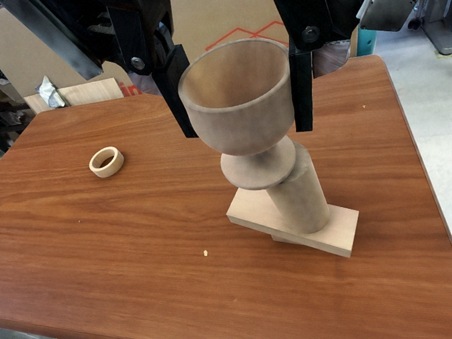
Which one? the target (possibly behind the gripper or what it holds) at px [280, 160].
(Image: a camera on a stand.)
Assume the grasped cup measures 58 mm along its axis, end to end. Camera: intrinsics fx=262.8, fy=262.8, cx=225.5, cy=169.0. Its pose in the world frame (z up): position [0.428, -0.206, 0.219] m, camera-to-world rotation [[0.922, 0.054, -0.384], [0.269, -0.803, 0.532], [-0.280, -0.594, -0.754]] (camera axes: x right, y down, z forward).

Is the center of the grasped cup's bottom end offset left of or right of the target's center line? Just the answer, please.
Left
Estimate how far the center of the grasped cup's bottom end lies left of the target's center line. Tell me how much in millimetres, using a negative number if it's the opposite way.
+11.9
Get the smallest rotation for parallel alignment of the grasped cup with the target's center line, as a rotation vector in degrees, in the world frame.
[-1, -1, 0]
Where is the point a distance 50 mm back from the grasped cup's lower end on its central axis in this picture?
(237,86)
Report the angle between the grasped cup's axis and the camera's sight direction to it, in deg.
39 degrees
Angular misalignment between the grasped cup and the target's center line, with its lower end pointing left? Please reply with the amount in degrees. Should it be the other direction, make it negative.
+1
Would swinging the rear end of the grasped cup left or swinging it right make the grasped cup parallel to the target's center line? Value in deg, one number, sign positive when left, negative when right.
+1
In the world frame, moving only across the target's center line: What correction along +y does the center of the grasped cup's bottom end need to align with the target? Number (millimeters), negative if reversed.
+1.8
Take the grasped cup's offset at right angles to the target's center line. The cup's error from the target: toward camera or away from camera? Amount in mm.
Away from camera, 2.7 mm.
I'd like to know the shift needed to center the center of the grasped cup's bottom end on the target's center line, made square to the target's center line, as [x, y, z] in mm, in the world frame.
[12.1, 1.8, 0.0]
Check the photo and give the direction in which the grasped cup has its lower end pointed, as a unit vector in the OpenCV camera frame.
[0.26, 0.58, 0.77]
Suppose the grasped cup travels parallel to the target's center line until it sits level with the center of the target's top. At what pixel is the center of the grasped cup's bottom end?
(258,161)
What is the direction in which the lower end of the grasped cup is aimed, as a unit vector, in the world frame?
[-0.02, 0.02, -1.00]
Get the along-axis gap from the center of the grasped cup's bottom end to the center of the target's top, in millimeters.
1.7 mm
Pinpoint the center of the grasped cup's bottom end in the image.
(257,160)
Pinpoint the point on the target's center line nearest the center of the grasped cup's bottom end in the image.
(280,158)
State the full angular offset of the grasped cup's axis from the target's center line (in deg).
2 degrees
